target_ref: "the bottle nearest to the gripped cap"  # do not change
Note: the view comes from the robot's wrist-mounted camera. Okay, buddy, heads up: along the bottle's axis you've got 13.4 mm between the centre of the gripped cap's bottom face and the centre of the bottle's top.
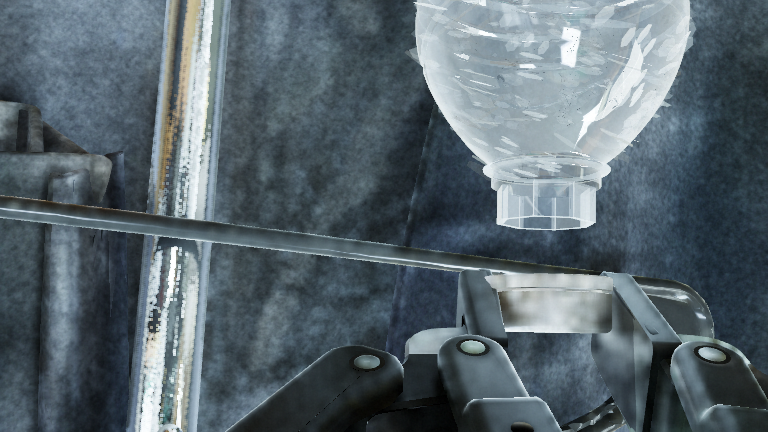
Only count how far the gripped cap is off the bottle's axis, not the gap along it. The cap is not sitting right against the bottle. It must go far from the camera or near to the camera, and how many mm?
Far from the camera, by 7 mm.
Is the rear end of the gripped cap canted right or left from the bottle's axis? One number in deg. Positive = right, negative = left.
1
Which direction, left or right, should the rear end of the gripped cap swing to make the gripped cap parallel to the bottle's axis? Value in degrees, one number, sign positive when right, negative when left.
-1
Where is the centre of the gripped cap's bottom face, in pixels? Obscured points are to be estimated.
(546, 278)
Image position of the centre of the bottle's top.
(544, 223)
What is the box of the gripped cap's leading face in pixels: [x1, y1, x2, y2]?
[482, 273, 612, 282]
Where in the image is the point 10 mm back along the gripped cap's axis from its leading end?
(546, 323)
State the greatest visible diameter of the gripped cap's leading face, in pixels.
130 px
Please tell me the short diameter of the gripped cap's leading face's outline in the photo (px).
9 px
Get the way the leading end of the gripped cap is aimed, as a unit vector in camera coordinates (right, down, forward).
[0.02, -0.99, 0.15]
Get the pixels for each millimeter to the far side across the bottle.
0.6
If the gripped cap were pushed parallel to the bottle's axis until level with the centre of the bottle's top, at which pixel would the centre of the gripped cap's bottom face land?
(547, 218)
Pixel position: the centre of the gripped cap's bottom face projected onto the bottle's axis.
(544, 280)
